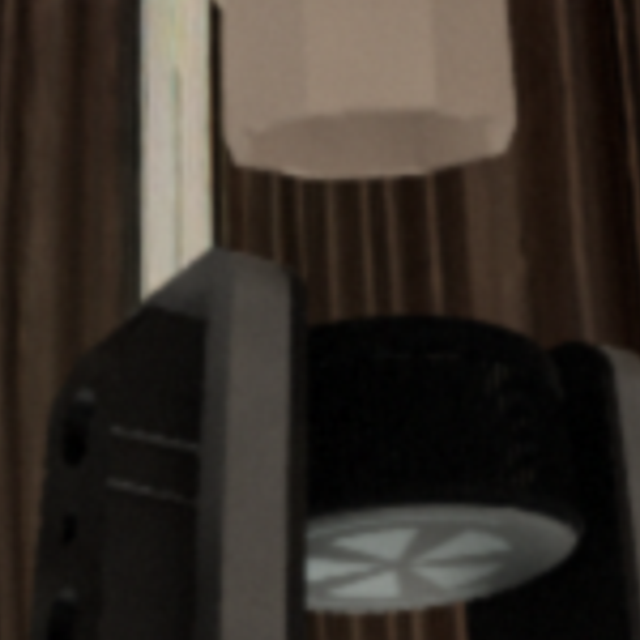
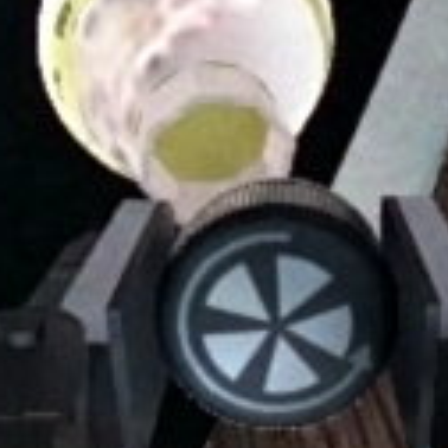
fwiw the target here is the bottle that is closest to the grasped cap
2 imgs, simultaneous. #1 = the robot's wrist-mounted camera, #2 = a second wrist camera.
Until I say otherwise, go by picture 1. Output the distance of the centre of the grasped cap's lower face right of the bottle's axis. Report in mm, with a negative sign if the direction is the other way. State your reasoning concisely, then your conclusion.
Leading end at (380, 397), bottle at (369, 146)
Gap along the axis ≈ 20.9 mm
Pushed straight on, it lands at (367, 172)
Its miss has a component of 3.8 px left
Scale that way ≈ 11.24 px/mm
Offset = 3.8 / 11.24 = 0.3 mm
=> -0.3
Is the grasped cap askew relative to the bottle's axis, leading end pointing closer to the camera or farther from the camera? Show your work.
If it were straight, the grasped cap would be seen about 87° from end-on
It's seen about 65° from end-on
Its tail end leans 87 - 65 = 22° closer to the camera, so its leading end points farther from the camera
=> Farther
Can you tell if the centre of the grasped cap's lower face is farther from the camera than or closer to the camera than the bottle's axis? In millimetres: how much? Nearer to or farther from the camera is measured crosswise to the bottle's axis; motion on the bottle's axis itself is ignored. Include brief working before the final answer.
Picture 1: leading end at (380, 397), bottle at (369, 146)
Picture 2: leading end at (277, 283), bottle at (217, 164)
Let g be the gap along the axis, d the offset away from picture 1's camera, and s the offset to the right in picture 1
s ≈ -0.3 mm
In picture 1 it looks 22.8 mm out along the axis: 0.97 g + 0.24 d = 22.8
In picture 2 it looks 18.8 mm out along the axis: 0.51 g + 0.78 d - 0.36 s = 18.8
Solving: g = 21.0 mm, d = 10.3 mm
=> Farther, 10.3 mm
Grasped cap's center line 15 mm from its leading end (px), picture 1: (397, 553)
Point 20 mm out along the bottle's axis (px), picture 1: (383, 380)
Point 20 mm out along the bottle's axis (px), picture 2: (236, 236)
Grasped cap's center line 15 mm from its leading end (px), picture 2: (277, 323)
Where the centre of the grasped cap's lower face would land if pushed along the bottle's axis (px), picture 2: (252, 206)
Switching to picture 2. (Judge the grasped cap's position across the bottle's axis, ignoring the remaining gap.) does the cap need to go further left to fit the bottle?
yes
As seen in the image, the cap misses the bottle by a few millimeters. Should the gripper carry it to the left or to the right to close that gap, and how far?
To the left, 3.7 mm
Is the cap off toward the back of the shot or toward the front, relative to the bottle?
Toward the back
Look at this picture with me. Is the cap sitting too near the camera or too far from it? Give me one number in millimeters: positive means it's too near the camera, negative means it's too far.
-9.7 mm
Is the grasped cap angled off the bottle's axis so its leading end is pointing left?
No
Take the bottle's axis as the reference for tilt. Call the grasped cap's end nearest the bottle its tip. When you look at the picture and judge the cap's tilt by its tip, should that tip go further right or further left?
The tip should go further left.
